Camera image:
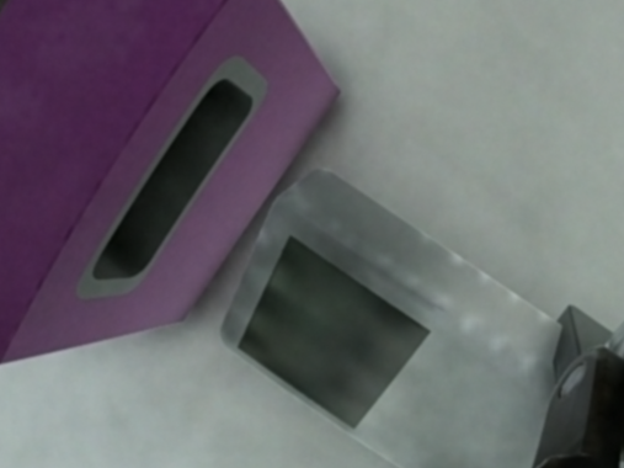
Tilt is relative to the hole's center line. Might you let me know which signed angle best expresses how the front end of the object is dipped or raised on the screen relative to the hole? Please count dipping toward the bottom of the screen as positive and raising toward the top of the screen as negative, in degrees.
+2°
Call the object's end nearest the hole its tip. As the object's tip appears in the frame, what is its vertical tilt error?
Tip tilted down
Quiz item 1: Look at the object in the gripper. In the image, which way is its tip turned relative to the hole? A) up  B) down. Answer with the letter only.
B
